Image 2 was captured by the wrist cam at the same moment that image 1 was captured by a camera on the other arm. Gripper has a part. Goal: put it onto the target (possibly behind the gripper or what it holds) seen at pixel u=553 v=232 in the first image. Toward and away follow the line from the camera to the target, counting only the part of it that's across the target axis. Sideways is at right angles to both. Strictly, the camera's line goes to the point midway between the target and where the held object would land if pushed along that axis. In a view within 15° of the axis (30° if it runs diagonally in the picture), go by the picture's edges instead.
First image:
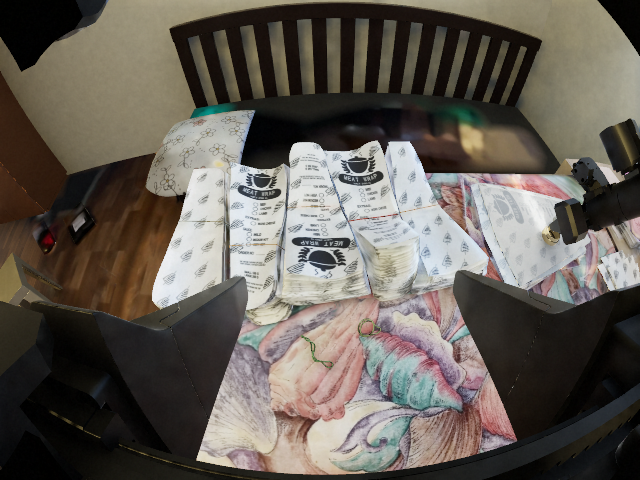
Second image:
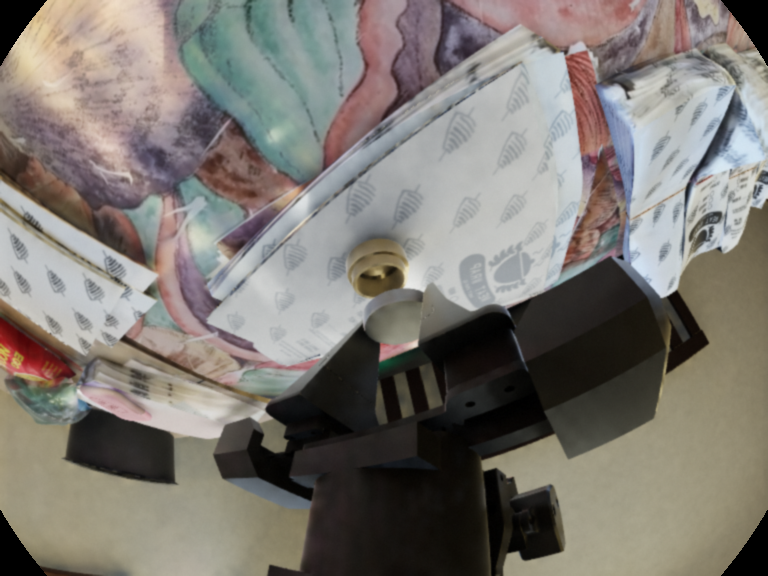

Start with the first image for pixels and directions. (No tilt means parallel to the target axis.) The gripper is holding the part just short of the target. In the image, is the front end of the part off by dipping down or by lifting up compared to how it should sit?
up

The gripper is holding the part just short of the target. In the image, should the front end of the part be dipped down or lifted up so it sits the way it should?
down
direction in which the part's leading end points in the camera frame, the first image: [0.01, 0.43, 0.90]

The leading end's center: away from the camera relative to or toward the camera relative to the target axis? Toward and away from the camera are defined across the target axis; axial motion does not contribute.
toward

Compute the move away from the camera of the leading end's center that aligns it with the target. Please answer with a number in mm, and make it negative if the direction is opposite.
7.2
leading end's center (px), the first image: [559, 225]
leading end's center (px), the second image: [398, 312]
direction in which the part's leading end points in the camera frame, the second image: [-0.12, -0.72, 0.68]
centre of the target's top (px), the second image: [380, 282]
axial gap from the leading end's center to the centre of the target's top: 26.5 mm
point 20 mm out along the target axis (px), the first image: [559, 226]
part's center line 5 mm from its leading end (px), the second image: [400, 320]
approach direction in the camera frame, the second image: [-0.18, -0.78, 0.61]
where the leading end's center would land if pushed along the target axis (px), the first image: [552, 233]
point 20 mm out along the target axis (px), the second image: [386, 309]
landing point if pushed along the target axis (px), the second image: [389, 275]
